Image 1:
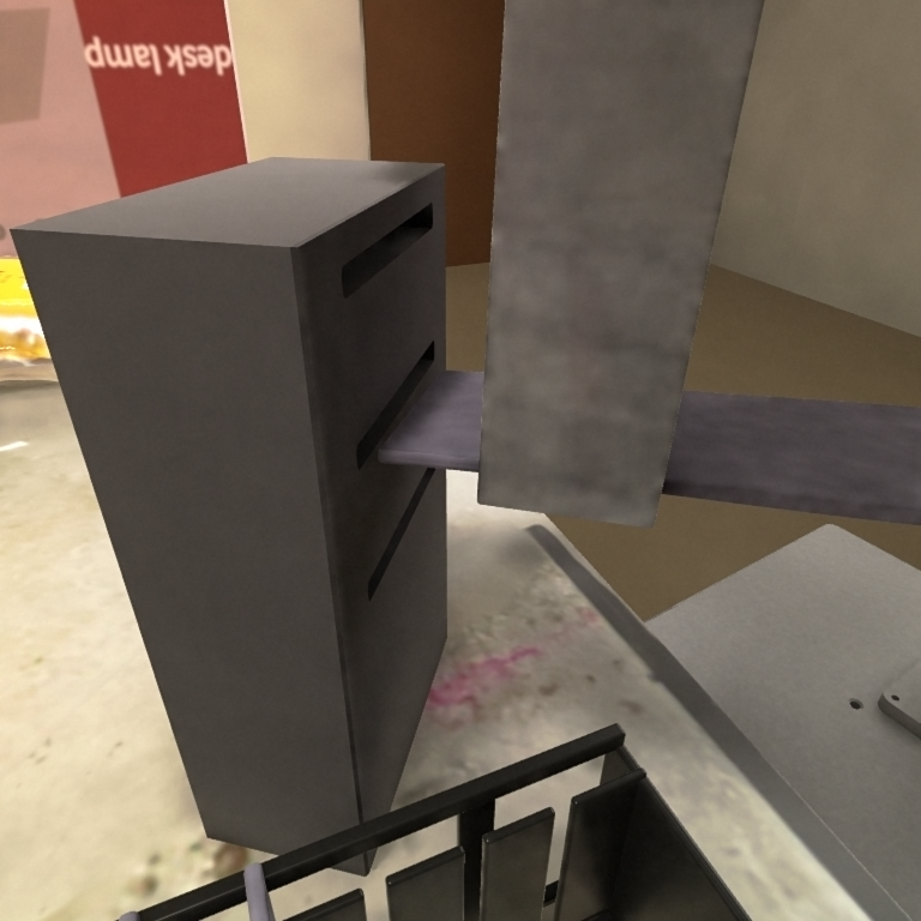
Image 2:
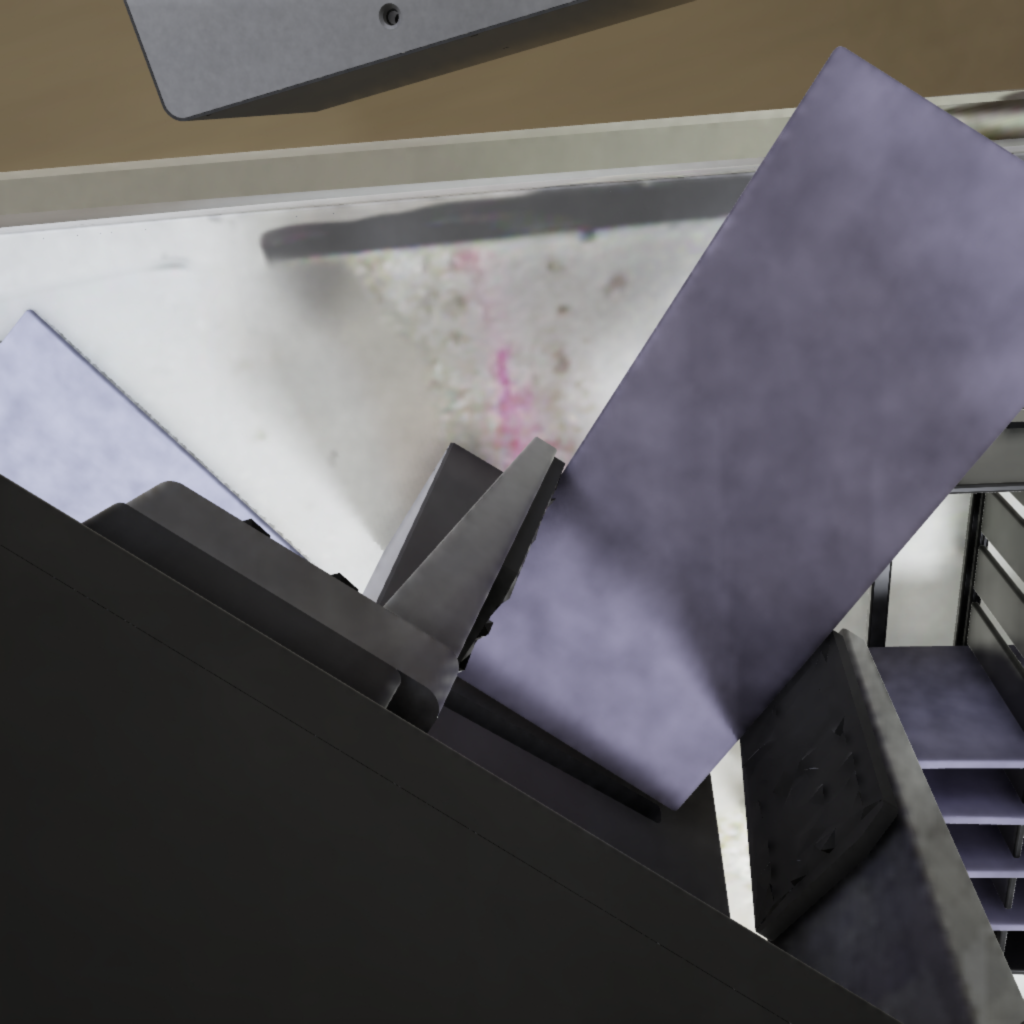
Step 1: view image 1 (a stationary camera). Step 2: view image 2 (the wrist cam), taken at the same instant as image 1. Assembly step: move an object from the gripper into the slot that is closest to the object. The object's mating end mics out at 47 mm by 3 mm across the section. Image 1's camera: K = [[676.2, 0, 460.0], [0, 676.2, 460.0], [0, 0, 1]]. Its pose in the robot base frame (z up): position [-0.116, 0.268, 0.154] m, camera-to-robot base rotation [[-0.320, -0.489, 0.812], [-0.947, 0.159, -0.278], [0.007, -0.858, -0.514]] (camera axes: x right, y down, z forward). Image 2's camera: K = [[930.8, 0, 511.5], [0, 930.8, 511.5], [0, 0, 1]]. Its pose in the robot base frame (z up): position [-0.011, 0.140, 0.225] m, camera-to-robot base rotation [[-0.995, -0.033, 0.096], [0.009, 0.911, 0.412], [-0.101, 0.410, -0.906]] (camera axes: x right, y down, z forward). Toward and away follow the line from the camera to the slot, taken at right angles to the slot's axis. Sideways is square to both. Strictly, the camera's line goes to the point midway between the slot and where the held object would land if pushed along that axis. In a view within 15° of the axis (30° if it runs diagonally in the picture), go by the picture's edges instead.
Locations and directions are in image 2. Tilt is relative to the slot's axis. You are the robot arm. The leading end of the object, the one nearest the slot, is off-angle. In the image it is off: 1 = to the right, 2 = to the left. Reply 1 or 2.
1

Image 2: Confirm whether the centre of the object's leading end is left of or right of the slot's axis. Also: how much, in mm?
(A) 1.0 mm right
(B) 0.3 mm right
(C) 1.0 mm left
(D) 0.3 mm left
A

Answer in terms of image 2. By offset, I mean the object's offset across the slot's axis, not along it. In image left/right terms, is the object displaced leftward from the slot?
No

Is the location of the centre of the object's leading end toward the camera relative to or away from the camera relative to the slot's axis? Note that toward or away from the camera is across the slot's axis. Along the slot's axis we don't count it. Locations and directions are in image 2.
Away

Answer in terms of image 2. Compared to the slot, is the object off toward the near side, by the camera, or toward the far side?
Toward the far side, 2.0 mm.

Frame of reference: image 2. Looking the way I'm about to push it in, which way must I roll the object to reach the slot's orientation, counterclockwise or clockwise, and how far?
Counterclockwise, 7°.

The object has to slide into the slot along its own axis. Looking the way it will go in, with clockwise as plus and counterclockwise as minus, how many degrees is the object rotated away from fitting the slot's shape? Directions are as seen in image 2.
+7°

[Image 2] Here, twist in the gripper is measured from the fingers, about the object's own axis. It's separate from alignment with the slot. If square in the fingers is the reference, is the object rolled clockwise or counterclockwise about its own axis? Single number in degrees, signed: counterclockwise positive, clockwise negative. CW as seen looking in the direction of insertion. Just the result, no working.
-1
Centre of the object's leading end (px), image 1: (414, 408)
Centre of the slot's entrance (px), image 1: (401, 396)
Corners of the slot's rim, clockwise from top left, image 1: (434, 338), (434, 359), (358, 473), (355, 446)
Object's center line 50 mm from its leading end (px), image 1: (689, 435)
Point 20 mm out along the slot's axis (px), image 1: (505, 407)
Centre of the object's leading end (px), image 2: (558, 736)
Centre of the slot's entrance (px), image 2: (540, 748)
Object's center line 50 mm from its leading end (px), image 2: (729, 506)
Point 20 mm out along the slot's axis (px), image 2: (605, 666)
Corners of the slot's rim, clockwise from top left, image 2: (417, 671), (660, 805), (661, 826), (411, 688)
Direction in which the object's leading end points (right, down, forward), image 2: [-0.49, 0.78, 0.40]
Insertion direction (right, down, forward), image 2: [-0.51, 0.76, 0.40]
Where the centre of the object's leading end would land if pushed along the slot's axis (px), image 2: (549, 747)
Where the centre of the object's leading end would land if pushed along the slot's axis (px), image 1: (399, 407)

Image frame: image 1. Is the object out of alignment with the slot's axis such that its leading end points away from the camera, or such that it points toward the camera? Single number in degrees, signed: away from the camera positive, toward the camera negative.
-2

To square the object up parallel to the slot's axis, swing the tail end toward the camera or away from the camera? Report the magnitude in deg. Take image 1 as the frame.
Toward, 2 deg
